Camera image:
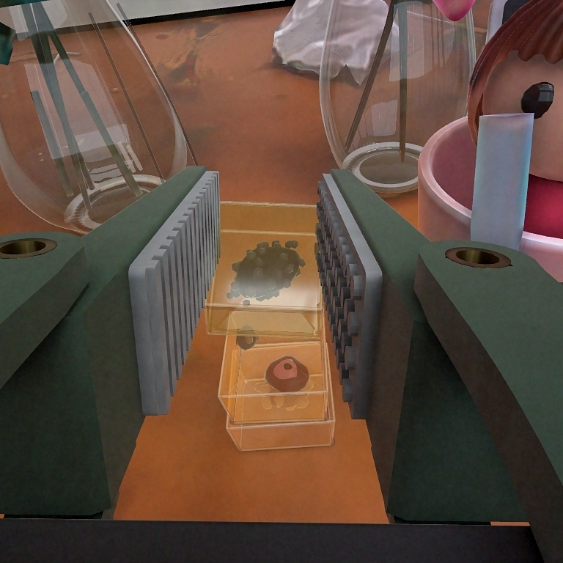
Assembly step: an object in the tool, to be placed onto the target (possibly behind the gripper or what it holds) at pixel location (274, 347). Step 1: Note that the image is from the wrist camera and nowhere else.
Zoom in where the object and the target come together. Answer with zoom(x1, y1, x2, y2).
zoom(120, 180, 380, 440)
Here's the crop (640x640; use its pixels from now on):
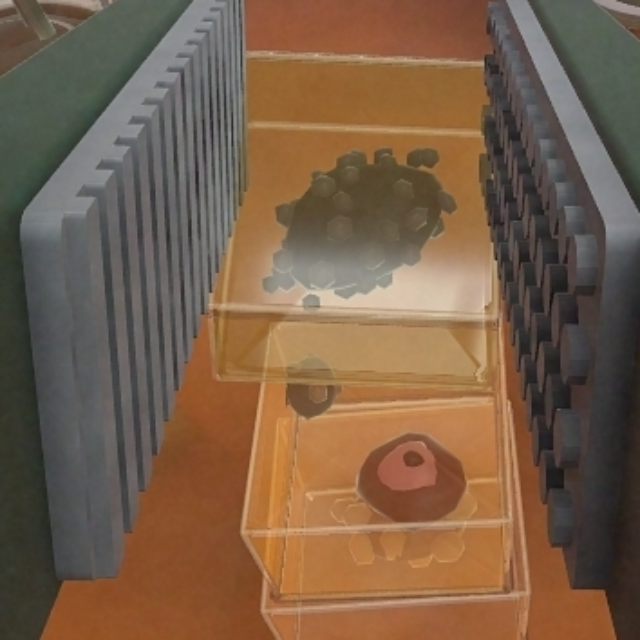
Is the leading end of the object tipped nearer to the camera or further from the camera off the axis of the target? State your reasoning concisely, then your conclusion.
If it were straight, the object would be seen about 48° from end-on
It's seen about 27° from end-on
Its tail end leans 48 - 27 = 21° nearer to the camera, so its leading end points further from the camera
So: Further
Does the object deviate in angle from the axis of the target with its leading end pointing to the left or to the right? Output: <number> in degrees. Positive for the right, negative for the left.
-4
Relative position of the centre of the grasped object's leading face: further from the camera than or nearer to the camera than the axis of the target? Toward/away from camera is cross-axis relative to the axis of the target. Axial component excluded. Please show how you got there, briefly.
Leading end at [362, 251], target at [380, 412]
Gap along the axis ≈ 19.2 mm
Pushed straight on, it lands at [382, 368]
Its miss has a component of 42.9 px further from the camera
Scale that way ≈ 6.42 px/mm
Offset = 42.9 / 6.42 = 6.7 mm
So: Further
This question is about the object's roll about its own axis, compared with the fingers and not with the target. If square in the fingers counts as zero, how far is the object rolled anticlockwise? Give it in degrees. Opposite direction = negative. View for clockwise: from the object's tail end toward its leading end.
-1
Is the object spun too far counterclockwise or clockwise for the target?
Clockwise
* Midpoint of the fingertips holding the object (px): [364, 90]
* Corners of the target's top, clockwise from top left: [267, 321], [503, 306], [516, 524], [236, 536]
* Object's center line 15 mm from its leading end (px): [360, 181]
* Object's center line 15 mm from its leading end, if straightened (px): [343, 141]
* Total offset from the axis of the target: 6.8 mm
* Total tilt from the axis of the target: 22 degrees
